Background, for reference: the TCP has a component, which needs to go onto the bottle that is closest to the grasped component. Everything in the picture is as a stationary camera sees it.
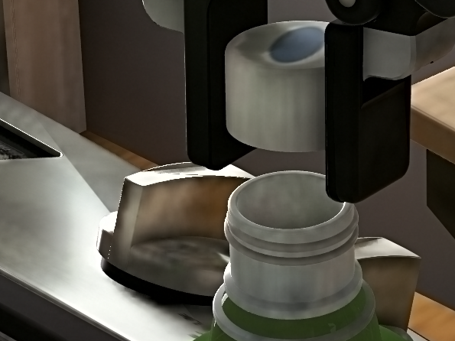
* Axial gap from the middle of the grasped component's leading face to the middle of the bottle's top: 18 mm
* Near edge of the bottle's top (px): (291, 233)
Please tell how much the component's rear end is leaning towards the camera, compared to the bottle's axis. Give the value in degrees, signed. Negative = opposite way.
-7
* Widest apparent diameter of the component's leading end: 148 px
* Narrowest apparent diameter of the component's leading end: 57 px
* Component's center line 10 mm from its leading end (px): (299, 77)
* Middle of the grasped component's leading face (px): (300, 123)
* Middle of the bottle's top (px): (290, 200)
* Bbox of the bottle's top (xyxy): [228, 169, 353, 233]
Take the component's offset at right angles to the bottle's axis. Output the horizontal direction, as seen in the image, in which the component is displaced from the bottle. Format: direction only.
right
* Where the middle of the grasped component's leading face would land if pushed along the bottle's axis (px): (302, 199)
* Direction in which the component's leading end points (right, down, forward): [0.03, 0.93, 0.37]
